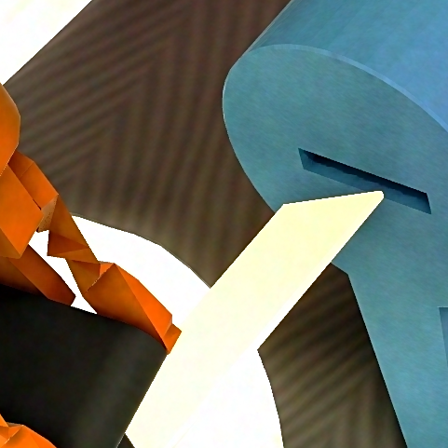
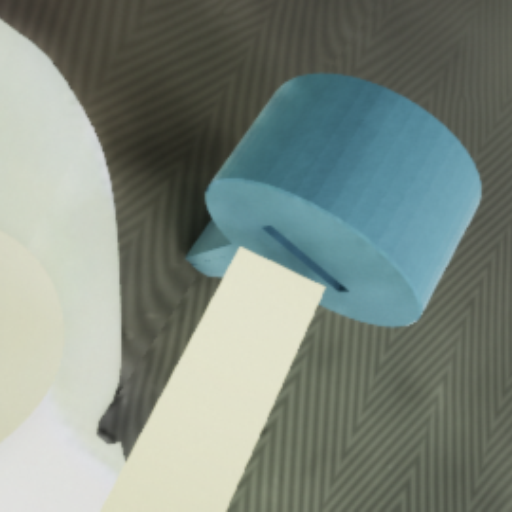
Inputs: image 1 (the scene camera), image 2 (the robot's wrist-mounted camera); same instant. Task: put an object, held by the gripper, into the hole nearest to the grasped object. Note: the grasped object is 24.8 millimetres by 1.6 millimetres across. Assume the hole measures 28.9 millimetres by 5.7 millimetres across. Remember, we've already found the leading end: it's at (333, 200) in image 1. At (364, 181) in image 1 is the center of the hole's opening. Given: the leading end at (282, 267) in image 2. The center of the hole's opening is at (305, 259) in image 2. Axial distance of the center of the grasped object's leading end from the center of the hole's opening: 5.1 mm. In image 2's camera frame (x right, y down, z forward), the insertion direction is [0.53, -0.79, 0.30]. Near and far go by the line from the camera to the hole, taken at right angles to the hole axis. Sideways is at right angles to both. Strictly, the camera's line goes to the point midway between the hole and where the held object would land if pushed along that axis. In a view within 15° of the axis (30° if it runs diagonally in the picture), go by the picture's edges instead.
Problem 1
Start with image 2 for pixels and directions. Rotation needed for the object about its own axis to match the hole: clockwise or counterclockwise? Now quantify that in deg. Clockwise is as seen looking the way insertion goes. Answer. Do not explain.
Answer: clockwise, 26 deg
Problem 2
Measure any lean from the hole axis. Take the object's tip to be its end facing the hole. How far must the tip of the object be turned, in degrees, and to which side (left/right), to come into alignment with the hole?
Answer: 6 degrees, right
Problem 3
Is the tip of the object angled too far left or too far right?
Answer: Too far left
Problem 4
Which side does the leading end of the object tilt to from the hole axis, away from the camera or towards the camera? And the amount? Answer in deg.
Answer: away, 4 deg
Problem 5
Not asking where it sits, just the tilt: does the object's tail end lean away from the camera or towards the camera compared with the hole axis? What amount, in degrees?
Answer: towards, 4 deg
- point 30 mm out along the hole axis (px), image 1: (272, 291)
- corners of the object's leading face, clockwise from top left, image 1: (284, 203), (380, 189), (384, 196), (288, 210)
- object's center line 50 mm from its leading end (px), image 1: (186, 373)
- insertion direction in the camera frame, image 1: [0.53, -0.65, 0.55]
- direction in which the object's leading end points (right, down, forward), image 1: [0.49, -0.59, 0.65]
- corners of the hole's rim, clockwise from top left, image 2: (260, 227), (270, 225), (349, 291), (337, 291)
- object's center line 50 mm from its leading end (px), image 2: (193, 448)
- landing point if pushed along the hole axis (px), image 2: (292, 251)
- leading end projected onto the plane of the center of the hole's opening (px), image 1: (349, 181)
